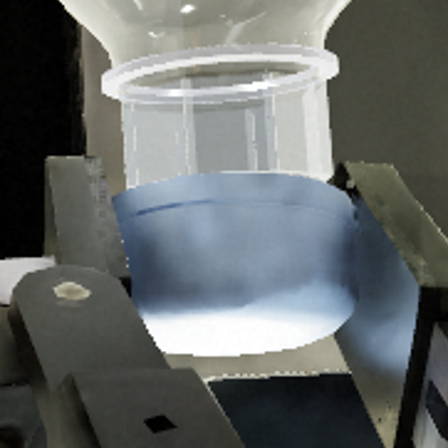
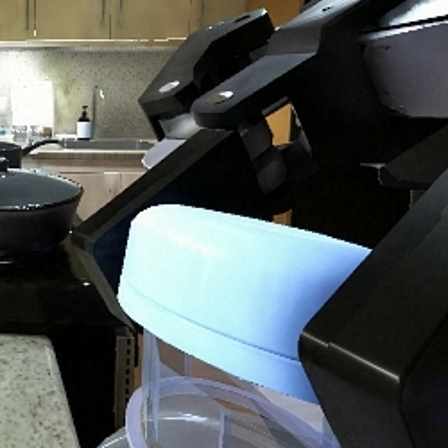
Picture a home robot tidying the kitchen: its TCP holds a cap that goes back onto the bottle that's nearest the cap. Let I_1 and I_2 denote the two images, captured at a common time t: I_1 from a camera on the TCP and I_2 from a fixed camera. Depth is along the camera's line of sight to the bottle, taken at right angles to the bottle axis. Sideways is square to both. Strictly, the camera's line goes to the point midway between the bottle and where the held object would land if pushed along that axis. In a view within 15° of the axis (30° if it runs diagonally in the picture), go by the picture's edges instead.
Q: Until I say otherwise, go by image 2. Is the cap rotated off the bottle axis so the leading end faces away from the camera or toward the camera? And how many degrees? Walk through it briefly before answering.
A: If it were straight, the cap would be seen about 63° from end-on
It's seen about 75° from end-on
Its tail end leans 75 - 63 = 12° away from the camera, so its leading end points toward the camera
Answer: Toward, 12 deg
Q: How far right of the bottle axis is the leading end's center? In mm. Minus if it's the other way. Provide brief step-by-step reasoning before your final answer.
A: Leading end at x=238, y=336, bottle at x=244, y=360
Gap along the axis ≈ 3.1 mm
Pushed straight on, it lands at x=237, y=357
Its miss has a component of 8.0 px left
Scale that way ≈ 9.07 px/mm
Offset = 8.0 / 9.07 = 0.9 mm
Answer: -0.9
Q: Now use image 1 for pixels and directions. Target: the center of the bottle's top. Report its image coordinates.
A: x=226, y=187
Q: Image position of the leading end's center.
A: x=220, y=211
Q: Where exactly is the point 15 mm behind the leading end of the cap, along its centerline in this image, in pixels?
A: x=226, y=325
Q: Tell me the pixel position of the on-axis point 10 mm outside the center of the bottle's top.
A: x=230, y=264
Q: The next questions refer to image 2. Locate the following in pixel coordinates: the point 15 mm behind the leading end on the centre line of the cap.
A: x=254, y=233
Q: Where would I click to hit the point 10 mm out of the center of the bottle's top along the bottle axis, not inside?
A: x=248, y=293
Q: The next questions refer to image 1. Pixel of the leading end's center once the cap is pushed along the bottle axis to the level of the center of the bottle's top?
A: x=219, y=187
